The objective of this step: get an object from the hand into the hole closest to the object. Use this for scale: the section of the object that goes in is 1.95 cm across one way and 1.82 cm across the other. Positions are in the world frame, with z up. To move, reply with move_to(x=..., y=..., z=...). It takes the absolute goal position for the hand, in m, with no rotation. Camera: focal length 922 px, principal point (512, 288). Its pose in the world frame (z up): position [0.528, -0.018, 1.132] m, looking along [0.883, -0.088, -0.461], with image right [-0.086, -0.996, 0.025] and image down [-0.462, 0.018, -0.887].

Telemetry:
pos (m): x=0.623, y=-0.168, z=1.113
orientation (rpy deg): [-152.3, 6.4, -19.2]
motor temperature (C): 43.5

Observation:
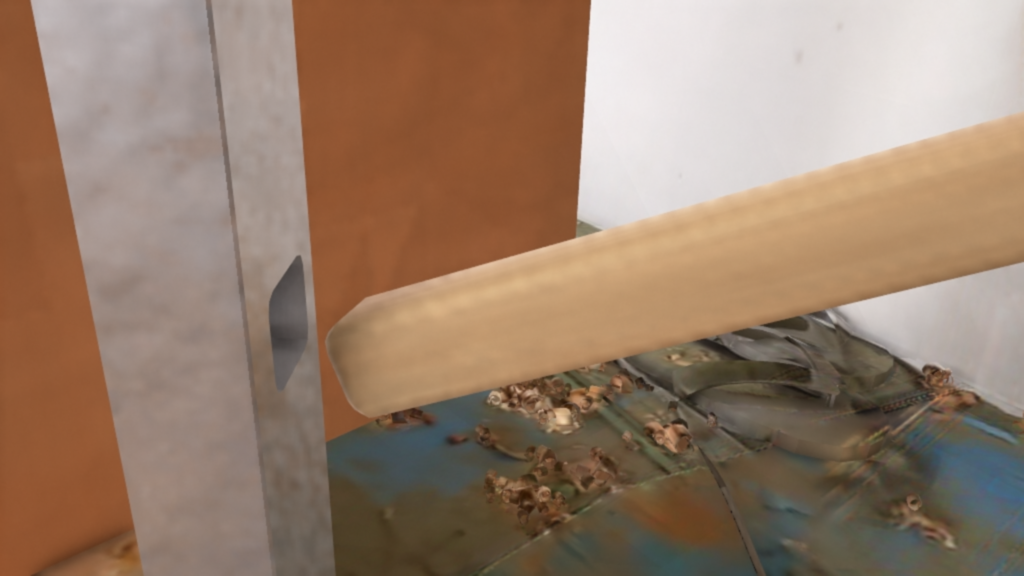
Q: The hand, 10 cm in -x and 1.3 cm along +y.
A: move_to(x=0.523, y=-0.155, z=1.113)
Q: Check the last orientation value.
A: [-152.3, 6.4, -19.2]
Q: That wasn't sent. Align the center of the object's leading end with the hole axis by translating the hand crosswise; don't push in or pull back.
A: move_to(x=0.619, y=-0.167, z=1.123)
